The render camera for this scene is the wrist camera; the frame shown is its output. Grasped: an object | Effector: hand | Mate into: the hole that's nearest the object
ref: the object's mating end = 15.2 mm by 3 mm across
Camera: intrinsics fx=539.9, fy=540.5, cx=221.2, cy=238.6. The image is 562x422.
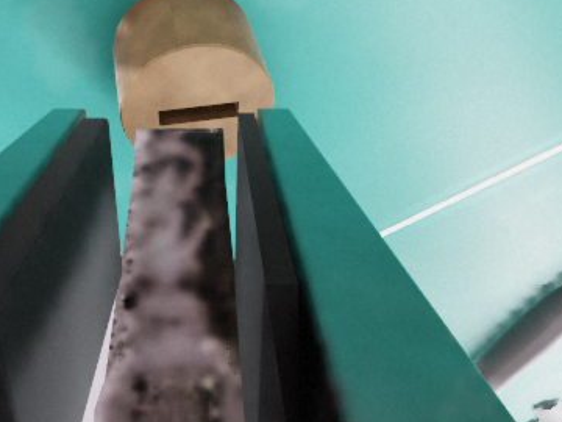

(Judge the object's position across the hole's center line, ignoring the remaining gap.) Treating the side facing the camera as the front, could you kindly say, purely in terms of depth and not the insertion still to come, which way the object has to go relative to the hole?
Toward the back
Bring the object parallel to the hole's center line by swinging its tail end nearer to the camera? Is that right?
Yes
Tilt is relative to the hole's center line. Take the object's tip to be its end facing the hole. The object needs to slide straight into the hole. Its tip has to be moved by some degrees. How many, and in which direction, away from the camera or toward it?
6 degrees, away from the camera.
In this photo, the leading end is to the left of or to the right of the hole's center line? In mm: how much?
Left, 4 mm
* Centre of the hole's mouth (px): (199, 113)
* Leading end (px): (180, 133)
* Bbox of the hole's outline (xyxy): [158, 101, 238, 126]
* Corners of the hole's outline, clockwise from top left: (158, 111), (238, 101), (238, 116), (159, 126)
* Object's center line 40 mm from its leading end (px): (175, 369)
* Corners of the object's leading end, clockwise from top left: (135, 127), (224, 127), (223, 138), (137, 139)
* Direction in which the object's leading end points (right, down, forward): [-0.02, -0.87, 0.49]
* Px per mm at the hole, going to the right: 5.0
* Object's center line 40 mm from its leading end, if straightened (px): (224, 352)
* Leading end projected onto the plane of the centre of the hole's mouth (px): (169, 78)
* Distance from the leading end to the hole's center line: 11 mm
